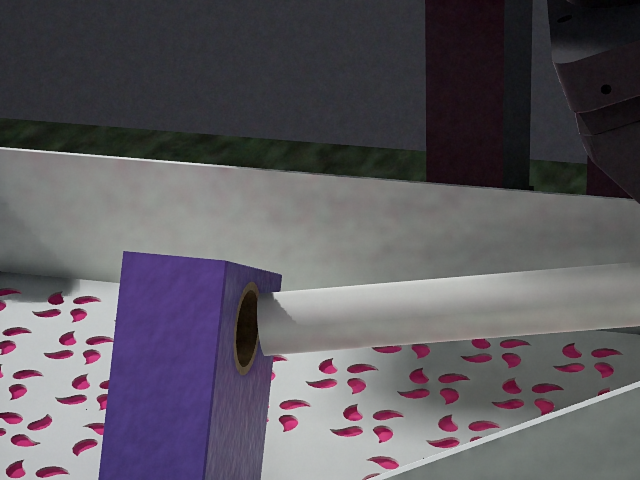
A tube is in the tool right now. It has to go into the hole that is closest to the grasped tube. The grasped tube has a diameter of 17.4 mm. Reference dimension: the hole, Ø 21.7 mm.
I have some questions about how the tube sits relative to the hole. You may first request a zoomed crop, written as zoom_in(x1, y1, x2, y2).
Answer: zoom_in(180, 140, 520, 480)
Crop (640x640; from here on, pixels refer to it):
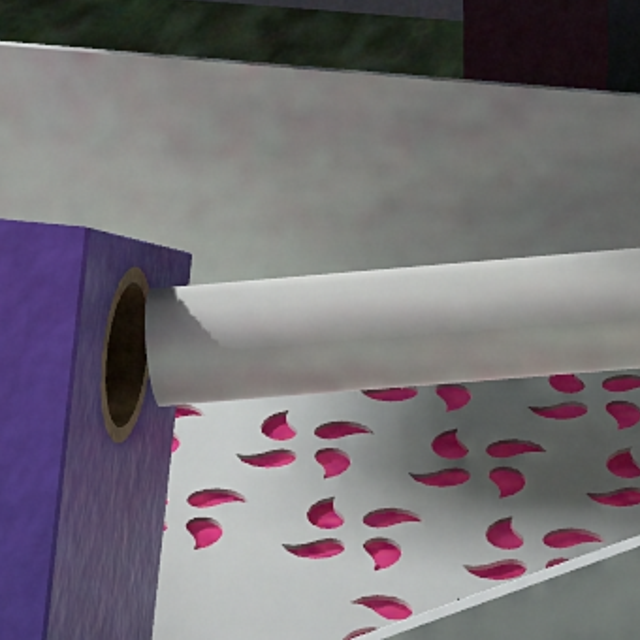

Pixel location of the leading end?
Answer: (155, 347)

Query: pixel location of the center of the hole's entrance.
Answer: (127, 354)

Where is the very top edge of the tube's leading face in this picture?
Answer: (151, 288)

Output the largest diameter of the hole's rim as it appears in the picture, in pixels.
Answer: 146

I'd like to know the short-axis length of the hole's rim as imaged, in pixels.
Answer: 40

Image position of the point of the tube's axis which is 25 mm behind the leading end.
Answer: (322, 334)

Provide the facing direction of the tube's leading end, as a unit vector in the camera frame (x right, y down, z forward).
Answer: [-0.99, 0.09, 0.13]

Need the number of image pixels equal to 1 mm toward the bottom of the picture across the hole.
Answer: 6.7

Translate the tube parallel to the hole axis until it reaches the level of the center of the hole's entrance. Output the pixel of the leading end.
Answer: (123, 344)

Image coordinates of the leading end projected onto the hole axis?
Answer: (159, 358)

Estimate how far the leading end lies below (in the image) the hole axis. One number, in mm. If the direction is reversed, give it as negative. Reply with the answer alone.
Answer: -1.5

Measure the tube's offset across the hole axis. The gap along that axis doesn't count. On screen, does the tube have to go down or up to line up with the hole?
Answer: Down

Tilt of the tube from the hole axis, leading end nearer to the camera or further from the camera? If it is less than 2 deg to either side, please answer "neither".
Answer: nearer

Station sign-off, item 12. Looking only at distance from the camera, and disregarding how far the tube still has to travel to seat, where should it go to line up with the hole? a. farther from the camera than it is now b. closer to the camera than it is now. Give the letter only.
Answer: a

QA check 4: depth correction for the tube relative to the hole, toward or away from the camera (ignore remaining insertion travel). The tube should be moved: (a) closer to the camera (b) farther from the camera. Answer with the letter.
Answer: b
